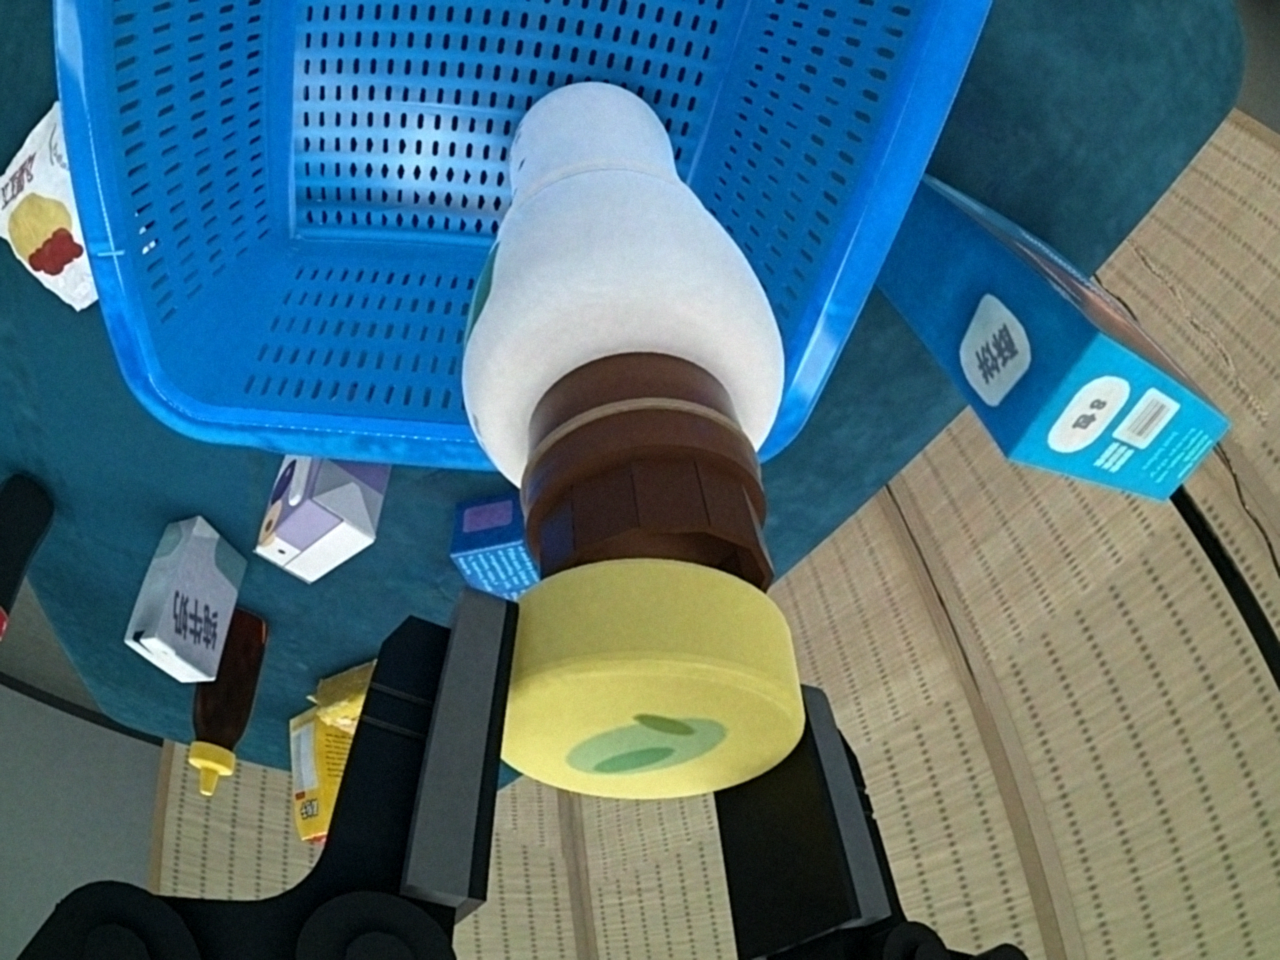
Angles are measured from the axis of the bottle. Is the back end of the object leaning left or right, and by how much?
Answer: Left, 6°
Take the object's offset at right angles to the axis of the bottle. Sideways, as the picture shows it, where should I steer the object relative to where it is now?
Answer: Further right
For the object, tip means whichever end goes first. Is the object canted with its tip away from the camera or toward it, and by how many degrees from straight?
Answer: Tip away from the camera, 7°
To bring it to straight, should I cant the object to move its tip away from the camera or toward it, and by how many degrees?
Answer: Tip toward the camera, 7°
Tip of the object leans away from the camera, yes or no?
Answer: Yes
